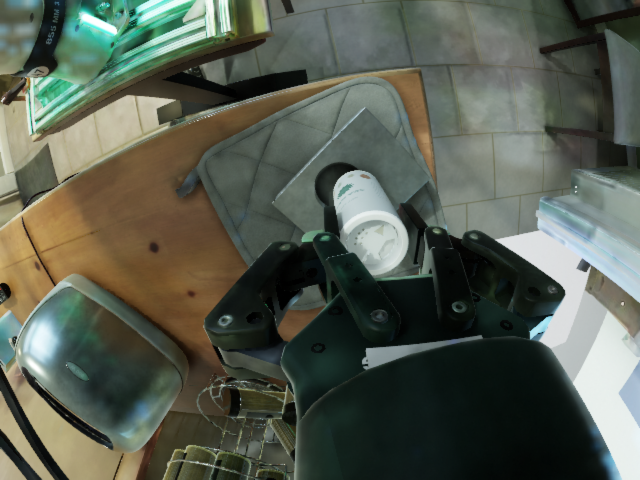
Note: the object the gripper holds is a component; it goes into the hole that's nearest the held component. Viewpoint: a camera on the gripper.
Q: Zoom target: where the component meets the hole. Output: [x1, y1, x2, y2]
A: [270, 120, 430, 280]
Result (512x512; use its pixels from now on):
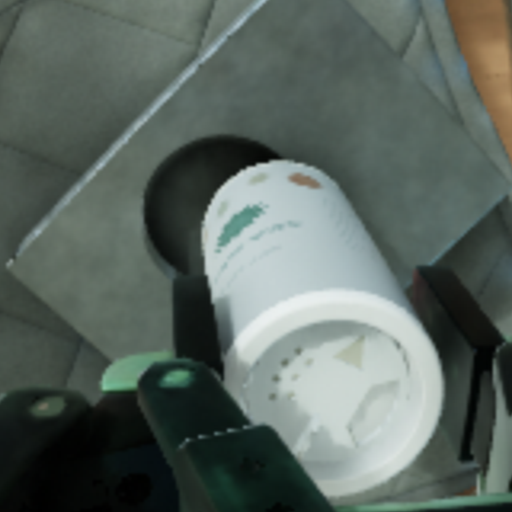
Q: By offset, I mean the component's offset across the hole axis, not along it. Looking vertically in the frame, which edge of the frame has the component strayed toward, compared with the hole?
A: The bottom edge
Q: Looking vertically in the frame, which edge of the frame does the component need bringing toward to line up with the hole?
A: The top edge
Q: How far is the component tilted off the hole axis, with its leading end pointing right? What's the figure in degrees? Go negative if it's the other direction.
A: -1
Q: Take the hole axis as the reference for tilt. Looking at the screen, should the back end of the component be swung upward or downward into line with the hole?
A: upward
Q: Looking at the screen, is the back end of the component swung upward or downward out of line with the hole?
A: downward
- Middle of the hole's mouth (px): (224, 218)
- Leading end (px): (279, 235)
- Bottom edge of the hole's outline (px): (222, 298)
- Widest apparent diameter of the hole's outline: 168 px
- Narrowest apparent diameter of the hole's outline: 162 px
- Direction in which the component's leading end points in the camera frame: [0.02, -0.49, 0.87]
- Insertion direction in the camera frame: [0.04, -0.40, 0.91]
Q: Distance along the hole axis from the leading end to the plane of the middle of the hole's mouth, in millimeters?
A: Hard to tell from nearly end-on: probably 0 to 15 mm. A side view would help.
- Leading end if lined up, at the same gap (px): (224, 221)
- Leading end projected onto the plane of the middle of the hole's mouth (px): (278, 232)
